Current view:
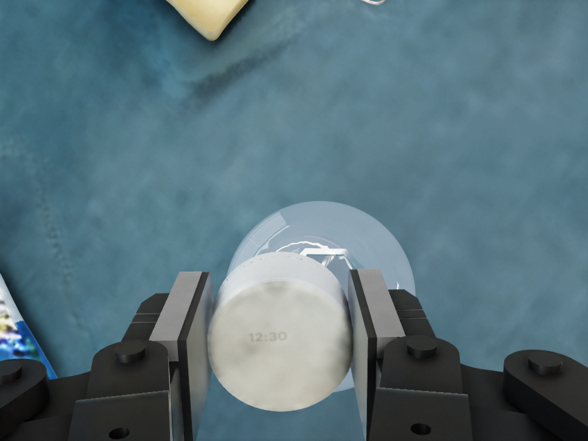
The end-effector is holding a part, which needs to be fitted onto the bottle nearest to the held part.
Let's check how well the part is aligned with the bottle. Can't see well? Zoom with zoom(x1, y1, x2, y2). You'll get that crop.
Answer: zoom(190, 161, 470, 441)
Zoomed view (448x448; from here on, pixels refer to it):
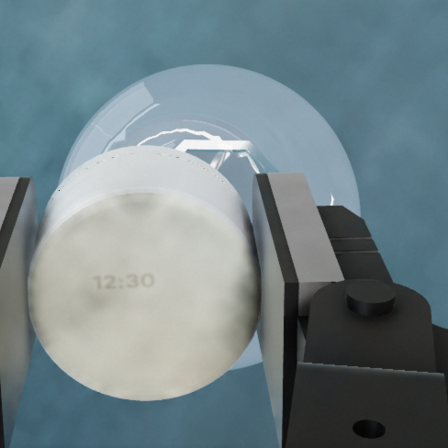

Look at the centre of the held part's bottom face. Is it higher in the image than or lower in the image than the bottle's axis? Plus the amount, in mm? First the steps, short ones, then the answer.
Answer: Leading end at (146, 245), bottle at (216, 219)
Gap along the axis ≈ 9.3 mm
Pushed straight on, it lands at (146, 242)
Its miss has a component of 22.5 px down in the image
Scale that way ≈ 6.5 px/mm
Offset = 22.5 / 6.5 = 3.5 mm
So: lower, 3.5 mm

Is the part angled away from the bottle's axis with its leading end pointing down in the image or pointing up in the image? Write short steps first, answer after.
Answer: Leading end at (146, 245)
10 mm back along its center line: (144, 276)
If it were straight, that would be at (145, 249)
The difference has a component of 27.4 px down in the image
At about 7.32 px/mm, that's 27.4 / 7.32 = 3.7 mm
Its back end leans asin(3.7 / 10) = 22° that way, so its leading end points up in the image
So: up

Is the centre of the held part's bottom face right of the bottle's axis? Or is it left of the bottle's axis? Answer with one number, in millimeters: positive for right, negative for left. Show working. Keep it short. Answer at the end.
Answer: Leading end at (146, 245), bottle at (216, 219)
Gap along the axis ≈ 9.3 mm
Pushed straight on, it lands at (146, 242)
Its miss has a component of 69.0 px left
Scale that way ≈ 6.46 px/mm
Offset = 69.0 / 6.46 = 10.7 mm
So: -10.7

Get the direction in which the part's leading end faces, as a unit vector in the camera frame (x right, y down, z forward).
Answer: [0.00, -0.30, 0.95]

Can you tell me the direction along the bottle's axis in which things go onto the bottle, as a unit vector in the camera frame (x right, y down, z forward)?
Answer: [0.00, 0.08, 1.00]

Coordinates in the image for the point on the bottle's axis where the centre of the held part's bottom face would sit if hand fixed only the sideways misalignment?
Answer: (219, 221)
